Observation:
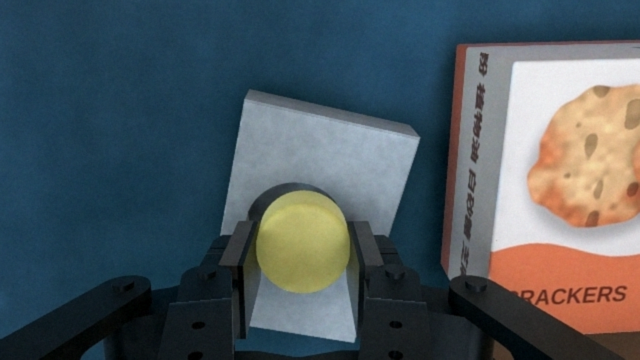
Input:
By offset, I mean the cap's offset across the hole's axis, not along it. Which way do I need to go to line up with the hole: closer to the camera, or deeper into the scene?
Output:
Deeper into the scene.

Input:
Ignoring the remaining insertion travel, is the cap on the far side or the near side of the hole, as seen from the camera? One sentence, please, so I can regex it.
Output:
It is on the near side.

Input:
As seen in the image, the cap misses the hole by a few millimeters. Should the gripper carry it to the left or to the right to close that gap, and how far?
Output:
To the left, 3 mm

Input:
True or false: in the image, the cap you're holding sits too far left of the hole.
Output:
False

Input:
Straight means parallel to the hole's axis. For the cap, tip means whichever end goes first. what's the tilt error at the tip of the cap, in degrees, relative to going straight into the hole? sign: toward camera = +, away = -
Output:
-9°
